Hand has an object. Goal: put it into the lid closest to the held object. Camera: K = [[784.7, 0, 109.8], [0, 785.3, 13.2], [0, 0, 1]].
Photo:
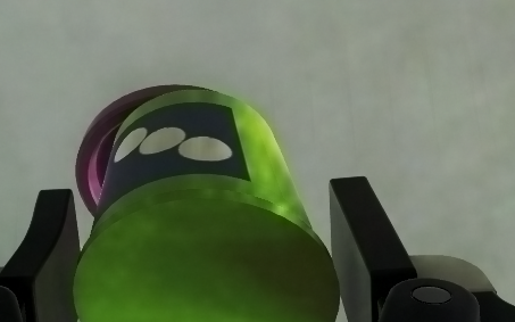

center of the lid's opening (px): (176, 182)
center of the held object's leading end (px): (193, 152)
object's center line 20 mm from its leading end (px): (194, 207)
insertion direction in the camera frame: [0.18, -0.44, 0.88]
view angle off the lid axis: 39.0°
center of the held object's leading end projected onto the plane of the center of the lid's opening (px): (194, 146)

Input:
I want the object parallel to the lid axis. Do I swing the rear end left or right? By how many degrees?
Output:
4.7° left

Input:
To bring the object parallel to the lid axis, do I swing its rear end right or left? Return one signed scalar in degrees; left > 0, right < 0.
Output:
4.7

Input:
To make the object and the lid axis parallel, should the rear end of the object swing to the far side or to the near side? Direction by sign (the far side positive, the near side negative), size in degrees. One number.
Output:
2.4

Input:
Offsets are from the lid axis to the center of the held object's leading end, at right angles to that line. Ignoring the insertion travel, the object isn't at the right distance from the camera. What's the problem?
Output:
It's too close to the camera.

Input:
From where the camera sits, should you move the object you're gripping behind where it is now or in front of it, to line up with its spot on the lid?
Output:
Behind
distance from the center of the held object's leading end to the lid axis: 0.0119 m
